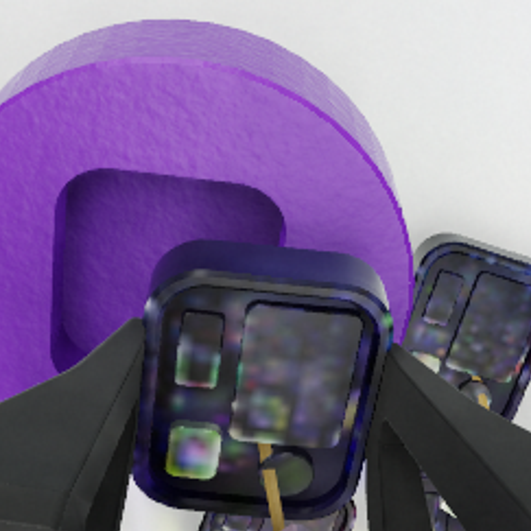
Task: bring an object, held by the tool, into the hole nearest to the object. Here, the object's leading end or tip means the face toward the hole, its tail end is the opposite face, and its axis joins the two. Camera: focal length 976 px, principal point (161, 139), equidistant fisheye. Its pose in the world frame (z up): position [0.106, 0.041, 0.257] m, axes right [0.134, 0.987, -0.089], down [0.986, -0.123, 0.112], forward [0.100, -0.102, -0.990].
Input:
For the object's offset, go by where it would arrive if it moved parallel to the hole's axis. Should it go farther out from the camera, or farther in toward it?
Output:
Farther in toward the camera, 1.5 mm.

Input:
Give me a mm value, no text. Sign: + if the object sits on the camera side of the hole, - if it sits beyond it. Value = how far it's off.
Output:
-1.5

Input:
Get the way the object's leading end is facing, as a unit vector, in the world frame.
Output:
[-0.23, 0.02, -0.97]

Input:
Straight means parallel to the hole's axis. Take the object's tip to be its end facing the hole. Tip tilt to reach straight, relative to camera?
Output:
4° toward the camera.

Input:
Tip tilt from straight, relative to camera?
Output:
4° away from the camera.

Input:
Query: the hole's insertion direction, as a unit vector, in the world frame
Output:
[-0.28, 0.05, -0.96]

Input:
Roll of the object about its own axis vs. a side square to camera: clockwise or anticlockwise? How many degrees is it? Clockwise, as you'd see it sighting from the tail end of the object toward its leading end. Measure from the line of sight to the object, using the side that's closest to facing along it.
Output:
Clockwise, 8°

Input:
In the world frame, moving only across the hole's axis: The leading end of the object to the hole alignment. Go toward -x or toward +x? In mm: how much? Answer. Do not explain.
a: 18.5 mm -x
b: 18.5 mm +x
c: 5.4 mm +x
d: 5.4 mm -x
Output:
d

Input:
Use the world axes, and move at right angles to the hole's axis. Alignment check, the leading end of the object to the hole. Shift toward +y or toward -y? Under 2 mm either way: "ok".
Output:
-y

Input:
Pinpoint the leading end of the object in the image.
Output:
(256, 367)

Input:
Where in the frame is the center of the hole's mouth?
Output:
(162, 297)

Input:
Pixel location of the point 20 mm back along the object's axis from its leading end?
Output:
(256, 435)

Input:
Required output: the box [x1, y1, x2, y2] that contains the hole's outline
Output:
[49, 161, 293, 414]

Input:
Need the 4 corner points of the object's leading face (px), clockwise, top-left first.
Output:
(154, 230), (393, 255), (343, 482), (133, 462)

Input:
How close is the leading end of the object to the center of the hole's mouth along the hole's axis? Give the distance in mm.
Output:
17.4 mm

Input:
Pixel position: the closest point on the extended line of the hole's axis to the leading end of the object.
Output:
(152, 350)

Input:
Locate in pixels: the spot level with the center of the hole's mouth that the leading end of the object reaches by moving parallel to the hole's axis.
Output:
(257, 313)
